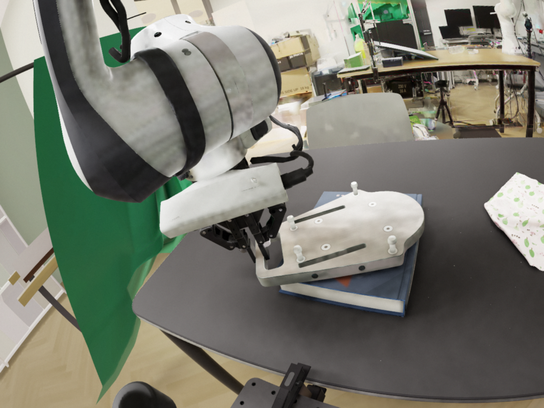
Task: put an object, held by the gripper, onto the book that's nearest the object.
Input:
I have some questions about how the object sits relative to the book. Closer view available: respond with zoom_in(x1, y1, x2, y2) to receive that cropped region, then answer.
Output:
zoom_in(234, 30, 544, 340)
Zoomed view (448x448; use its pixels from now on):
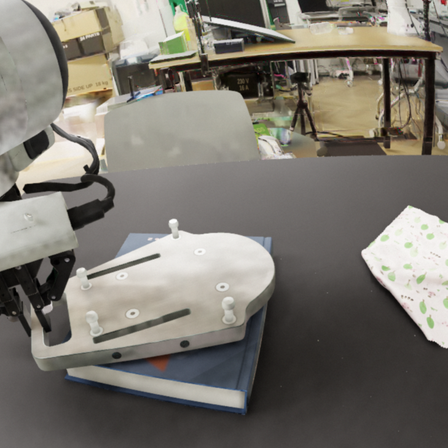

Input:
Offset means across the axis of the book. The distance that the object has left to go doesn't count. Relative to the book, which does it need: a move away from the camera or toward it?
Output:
away

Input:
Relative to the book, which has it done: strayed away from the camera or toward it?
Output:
toward

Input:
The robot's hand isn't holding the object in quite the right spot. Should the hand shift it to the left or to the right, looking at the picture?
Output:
It should shift it to the right.

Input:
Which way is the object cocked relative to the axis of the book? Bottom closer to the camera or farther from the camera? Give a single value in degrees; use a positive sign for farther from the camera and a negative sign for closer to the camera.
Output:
-1

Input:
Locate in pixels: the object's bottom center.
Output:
(155, 301)

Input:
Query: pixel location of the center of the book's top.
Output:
(166, 291)

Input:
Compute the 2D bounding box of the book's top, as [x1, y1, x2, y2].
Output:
[52, 233, 255, 386]

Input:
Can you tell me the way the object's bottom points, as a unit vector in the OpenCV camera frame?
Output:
[0.31, 0.81, 0.49]

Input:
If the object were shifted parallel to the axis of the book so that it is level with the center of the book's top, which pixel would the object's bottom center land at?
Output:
(156, 303)
